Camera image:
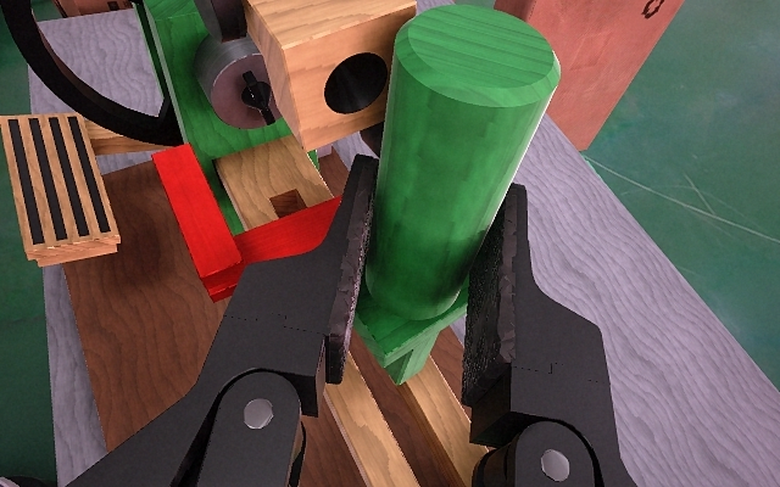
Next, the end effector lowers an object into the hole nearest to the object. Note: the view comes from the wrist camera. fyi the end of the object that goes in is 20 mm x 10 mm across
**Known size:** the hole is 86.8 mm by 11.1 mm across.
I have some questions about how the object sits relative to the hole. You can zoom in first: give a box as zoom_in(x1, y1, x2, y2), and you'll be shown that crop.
zoom_in(230, 117, 600, 487)
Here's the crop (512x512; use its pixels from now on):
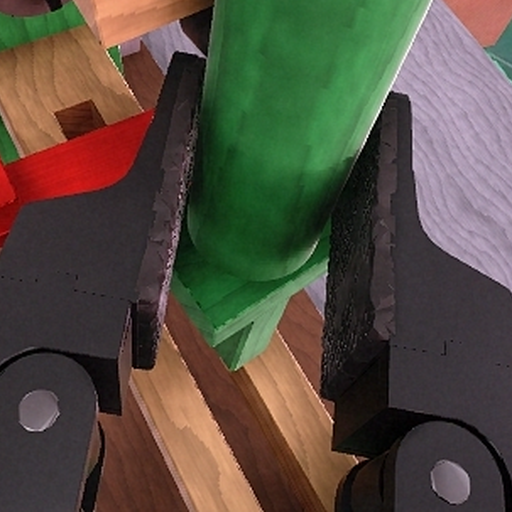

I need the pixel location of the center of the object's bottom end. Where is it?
(222, 324)

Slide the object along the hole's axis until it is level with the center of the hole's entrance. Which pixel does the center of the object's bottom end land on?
(221, 329)

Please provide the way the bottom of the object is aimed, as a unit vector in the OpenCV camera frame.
[-0.11, 0.58, 0.81]

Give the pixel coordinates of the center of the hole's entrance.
(204, 346)

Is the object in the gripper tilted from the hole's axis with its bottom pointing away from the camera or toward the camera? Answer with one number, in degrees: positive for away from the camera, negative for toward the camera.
-4.1

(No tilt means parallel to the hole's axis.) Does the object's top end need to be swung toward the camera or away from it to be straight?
The top end needs to be swung toward the camera.

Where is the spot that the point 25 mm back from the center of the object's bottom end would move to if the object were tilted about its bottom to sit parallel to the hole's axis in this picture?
(235, 282)

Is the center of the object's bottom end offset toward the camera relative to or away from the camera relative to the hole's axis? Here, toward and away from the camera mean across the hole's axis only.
Away

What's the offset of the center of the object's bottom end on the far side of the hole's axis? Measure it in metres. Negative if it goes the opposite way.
0.0049

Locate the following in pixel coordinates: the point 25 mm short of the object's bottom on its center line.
(237, 274)

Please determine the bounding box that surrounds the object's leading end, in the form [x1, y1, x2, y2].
[179, 279, 267, 374]

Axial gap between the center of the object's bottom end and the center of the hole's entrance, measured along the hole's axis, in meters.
0.0033 m

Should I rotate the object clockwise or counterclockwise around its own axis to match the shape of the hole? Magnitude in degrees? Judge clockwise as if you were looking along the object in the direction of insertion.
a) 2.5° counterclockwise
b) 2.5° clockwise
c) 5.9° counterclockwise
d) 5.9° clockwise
d
